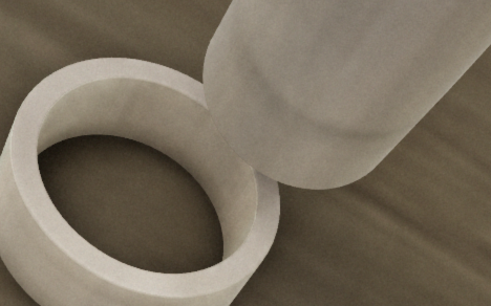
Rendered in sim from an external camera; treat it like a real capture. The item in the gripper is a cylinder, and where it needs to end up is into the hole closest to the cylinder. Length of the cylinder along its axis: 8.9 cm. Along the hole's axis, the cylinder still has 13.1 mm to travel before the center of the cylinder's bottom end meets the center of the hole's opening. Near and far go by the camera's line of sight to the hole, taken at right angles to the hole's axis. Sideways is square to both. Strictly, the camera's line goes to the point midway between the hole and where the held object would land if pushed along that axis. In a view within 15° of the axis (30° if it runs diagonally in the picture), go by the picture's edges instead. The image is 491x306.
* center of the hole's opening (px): (150, 171)
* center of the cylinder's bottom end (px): (299, 95)
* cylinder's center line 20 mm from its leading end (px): (356, 18)
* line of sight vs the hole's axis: 40°
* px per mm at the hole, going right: 7.1
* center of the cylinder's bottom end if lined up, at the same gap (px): (181, 115)
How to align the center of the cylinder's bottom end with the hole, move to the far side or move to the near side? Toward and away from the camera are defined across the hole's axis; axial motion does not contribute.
near side
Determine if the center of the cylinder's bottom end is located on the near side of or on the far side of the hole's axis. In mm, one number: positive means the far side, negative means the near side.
+15.5
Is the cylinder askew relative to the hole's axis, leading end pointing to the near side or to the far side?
far side
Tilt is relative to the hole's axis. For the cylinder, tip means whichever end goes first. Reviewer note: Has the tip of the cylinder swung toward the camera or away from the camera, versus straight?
The tip has swung 11° away from the camera.
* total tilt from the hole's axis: 11°
